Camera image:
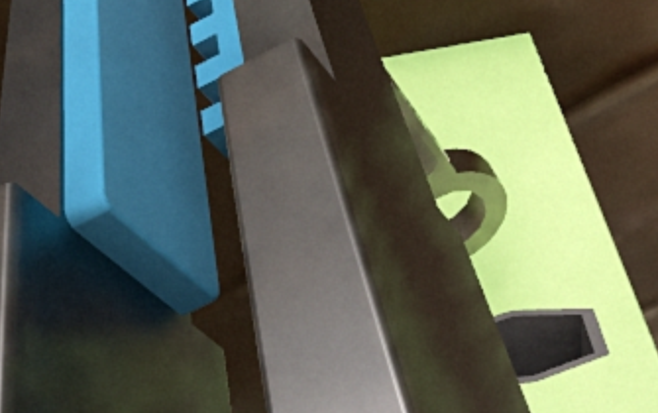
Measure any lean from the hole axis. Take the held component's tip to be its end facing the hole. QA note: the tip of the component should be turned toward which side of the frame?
Left

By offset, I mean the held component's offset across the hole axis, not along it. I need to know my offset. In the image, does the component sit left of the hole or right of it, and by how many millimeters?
Left of it, 6.5 mm

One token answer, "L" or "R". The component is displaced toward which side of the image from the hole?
L

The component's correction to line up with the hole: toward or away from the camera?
Toward

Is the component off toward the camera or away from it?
away

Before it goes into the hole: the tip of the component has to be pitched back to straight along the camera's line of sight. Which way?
Toward the lens
